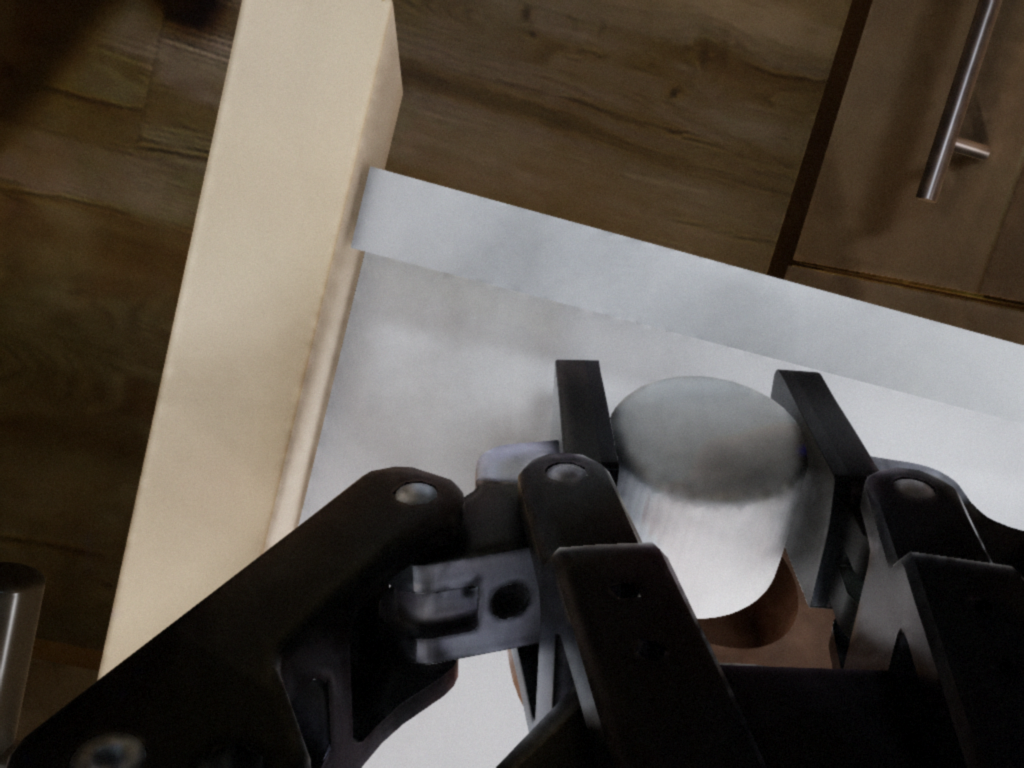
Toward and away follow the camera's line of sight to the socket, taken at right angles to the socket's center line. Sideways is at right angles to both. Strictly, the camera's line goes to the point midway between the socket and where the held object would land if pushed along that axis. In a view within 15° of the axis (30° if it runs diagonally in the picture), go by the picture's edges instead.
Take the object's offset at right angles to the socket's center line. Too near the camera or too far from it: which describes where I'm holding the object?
Too near the camera.
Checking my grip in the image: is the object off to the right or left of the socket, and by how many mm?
Left, 5.6 mm
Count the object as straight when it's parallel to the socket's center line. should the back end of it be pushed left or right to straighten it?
right
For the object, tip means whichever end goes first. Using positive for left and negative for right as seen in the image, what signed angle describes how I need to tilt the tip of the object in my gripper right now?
12°
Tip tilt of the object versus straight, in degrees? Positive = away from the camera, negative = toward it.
+7°
